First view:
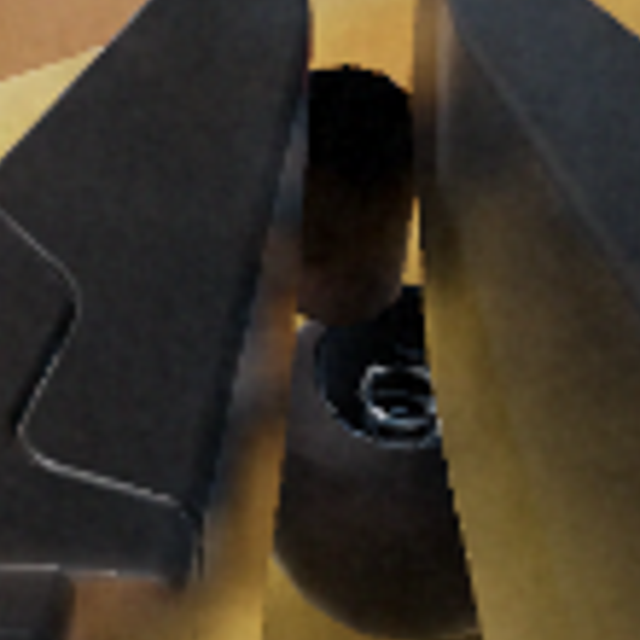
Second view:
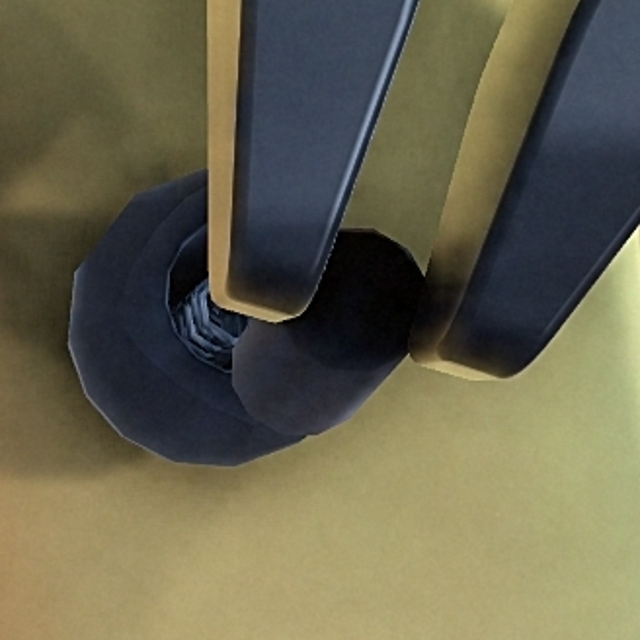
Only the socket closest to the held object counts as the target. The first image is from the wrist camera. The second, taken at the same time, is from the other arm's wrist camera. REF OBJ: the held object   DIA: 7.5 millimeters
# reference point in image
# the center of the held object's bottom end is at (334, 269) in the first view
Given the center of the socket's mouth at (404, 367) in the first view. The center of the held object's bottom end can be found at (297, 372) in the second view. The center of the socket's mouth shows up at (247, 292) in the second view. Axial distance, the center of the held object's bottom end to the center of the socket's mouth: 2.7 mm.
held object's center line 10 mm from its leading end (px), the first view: (347, 150)
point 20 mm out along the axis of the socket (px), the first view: (397, 92)
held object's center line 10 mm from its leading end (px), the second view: (341, 313)
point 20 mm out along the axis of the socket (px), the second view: (360, 198)
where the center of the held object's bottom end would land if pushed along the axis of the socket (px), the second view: (283, 381)
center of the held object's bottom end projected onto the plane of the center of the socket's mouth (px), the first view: (335, 303)
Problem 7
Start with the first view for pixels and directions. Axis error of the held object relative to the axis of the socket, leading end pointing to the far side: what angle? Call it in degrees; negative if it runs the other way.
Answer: 5
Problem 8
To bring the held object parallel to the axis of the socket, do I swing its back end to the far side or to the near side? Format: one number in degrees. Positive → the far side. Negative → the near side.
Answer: 5
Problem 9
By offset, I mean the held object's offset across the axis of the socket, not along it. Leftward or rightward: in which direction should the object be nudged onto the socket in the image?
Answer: Rightward
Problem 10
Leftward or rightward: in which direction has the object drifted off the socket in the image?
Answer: Leftward
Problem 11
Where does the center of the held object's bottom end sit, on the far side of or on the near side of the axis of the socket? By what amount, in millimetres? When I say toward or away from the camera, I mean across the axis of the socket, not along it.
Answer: far side, 4 mm
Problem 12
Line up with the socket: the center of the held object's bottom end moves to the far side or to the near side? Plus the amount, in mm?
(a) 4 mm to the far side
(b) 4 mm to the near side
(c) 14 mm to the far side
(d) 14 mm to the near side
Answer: b
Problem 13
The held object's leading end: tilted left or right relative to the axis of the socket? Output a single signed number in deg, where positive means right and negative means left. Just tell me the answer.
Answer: -6
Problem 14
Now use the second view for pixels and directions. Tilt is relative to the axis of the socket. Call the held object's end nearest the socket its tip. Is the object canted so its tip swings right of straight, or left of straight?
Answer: Right
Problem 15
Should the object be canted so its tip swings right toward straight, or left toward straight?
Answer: Left
